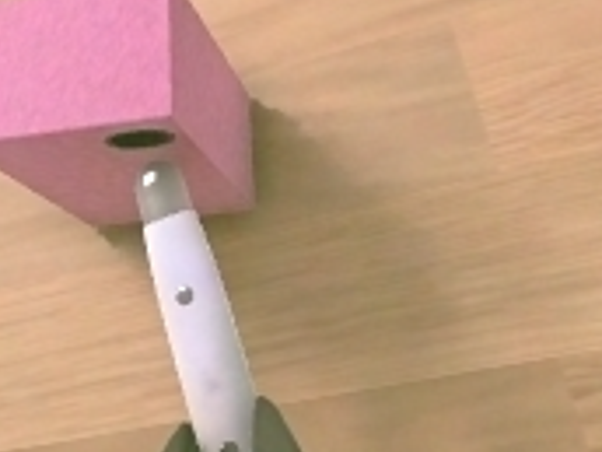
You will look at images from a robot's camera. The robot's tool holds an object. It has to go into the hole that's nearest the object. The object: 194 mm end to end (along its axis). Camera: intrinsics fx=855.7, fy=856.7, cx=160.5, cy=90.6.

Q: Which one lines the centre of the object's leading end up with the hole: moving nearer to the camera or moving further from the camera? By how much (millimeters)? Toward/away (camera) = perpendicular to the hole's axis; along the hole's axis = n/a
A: Can't tell exactly from this view: probably between 5.0 mm nearer and 6.0 mm further. I'd look again from closer, or from another side.
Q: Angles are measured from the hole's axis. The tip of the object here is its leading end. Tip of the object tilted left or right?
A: Left
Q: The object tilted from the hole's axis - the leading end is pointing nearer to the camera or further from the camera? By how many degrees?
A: Further, 1 deg
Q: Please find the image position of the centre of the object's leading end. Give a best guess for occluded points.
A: (152, 161)
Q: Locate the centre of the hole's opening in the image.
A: (139, 139)
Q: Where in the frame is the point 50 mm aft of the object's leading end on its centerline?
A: (214, 371)
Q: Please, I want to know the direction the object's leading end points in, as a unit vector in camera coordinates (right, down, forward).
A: [-0.27, -0.87, 0.41]
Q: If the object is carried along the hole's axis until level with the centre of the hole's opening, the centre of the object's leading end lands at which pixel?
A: (152, 142)
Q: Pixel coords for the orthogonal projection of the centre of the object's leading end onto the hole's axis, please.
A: (139, 159)
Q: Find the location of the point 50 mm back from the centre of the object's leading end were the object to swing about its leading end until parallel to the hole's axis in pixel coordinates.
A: (153, 380)
